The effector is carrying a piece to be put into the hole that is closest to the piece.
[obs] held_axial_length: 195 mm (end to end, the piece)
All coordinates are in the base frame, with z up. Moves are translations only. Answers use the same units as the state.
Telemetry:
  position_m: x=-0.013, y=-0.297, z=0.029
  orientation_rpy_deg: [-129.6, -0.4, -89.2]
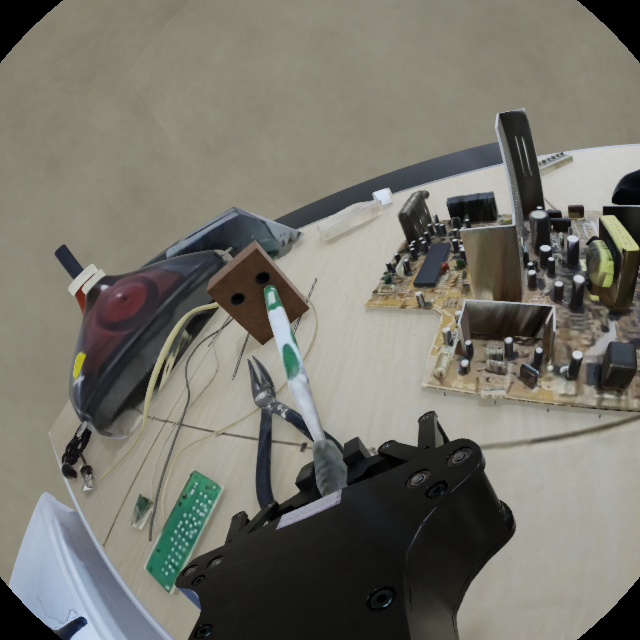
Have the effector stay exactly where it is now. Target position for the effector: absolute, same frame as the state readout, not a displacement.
x=-0.013, y=-0.297, z=0.029
